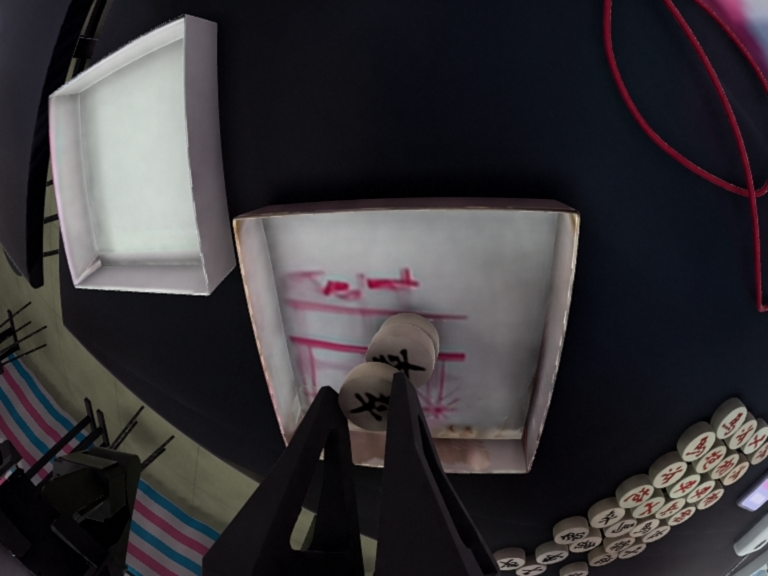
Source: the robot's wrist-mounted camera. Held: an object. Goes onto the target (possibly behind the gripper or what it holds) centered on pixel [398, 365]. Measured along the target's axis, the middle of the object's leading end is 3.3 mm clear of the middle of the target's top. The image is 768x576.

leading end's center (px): (377, 390)
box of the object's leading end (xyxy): [345, 360, 411, 416]
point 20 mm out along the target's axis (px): (389, 399)
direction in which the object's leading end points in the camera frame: [0.17, -0.30, 0.94]
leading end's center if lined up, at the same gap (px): (397, 370)
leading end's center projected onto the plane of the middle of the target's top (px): (379, 385)

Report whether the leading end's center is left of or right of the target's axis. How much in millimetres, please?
left, 5.0 mm

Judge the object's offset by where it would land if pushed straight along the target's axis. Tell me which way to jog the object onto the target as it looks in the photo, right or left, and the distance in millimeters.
Right, 5.0 millimeters

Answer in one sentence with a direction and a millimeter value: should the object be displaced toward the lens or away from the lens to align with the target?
It should be displaced 11.7 mm toward the lens.

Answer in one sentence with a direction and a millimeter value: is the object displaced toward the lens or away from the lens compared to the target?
It is displaced 11.7 mm away from the lens.

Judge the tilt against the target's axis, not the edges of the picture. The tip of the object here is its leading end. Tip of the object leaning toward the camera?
No
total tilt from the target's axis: 4°
